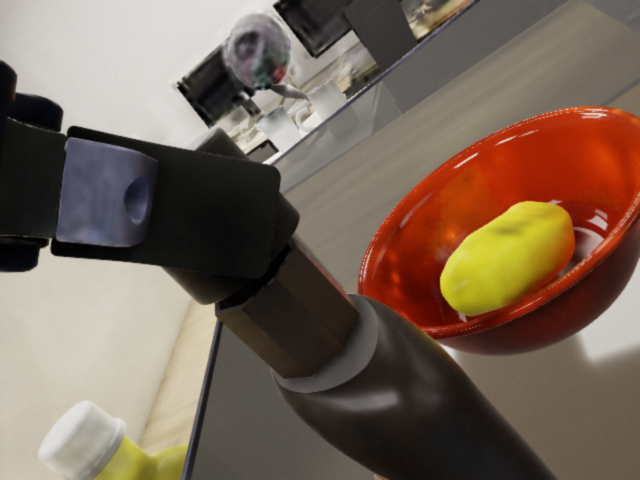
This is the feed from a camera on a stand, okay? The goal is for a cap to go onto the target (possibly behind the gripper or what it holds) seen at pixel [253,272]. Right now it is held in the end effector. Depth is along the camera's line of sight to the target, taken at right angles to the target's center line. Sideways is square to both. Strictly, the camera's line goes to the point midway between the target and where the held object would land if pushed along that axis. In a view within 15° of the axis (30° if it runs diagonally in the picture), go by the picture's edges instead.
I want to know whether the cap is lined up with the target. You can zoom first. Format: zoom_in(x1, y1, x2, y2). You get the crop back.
zoom_in(170, 200, 330, 360)
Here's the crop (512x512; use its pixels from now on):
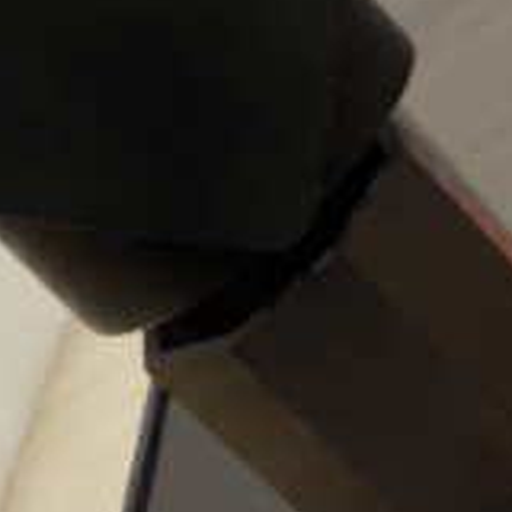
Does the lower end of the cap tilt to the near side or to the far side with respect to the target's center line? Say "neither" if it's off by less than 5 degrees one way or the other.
neither
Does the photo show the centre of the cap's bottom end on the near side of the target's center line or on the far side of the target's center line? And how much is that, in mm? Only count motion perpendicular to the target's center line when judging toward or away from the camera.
Far side, 3 mm
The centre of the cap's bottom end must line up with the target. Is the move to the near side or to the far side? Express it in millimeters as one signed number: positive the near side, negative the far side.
3
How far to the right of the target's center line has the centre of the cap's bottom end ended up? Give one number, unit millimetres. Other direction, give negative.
2
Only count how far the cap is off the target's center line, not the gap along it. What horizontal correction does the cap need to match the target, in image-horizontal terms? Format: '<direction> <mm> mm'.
left 2 mm
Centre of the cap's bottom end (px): (251, 181)
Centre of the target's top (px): (267, 230)
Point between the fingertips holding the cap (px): (238, 64)
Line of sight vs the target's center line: 70.9 degrees
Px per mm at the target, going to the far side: 4.7
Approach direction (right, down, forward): [0.62, 0.69, 0.37]
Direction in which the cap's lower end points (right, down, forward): [0.61, 0.72, 0.34]
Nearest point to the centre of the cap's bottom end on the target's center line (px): (243, 205)
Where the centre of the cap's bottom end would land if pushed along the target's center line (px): (275, 206)
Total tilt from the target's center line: 2.0 degrees
